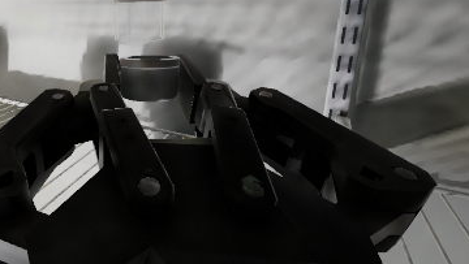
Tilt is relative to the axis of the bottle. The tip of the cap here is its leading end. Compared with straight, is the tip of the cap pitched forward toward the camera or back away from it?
The tip is pitched back away from the camera.
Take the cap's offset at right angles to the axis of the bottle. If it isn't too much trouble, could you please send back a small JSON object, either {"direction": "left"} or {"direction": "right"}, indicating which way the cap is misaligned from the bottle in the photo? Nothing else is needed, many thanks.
{"direction": "right"}
